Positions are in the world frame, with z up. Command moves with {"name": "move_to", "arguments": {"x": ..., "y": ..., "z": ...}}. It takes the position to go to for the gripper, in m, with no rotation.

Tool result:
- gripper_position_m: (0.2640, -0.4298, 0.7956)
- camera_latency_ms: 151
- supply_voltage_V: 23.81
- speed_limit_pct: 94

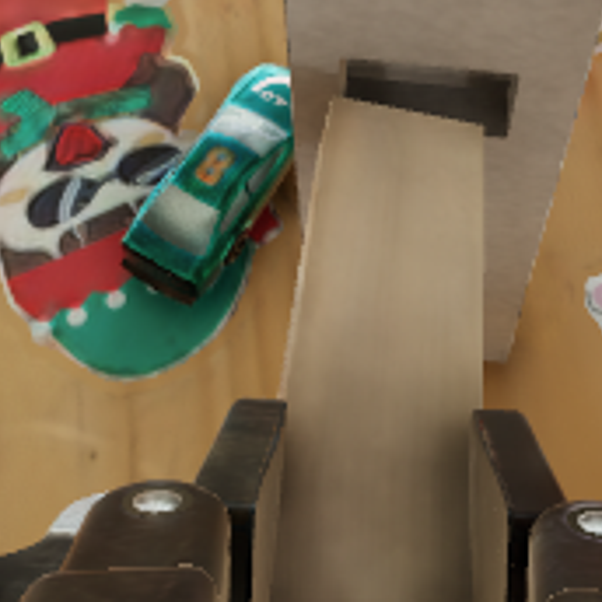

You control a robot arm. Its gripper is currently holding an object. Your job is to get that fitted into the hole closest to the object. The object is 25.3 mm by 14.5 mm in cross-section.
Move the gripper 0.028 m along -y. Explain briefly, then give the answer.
Now at (0.2640, -0.4298, 0.7956)
Move by (0.0000, -0.0280, 0.0000)
x: 0.2640 + 0.0000 = 0.2640
y: -0.4298 - 0.0280 = -0.4578
z: 0.7956 + 0.0000 = 0.7956
=> {"name": "move_to", "arguments": {"x": 0.2640, "y": -0.4578, "z": 0.7956}}

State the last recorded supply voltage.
23.81 V
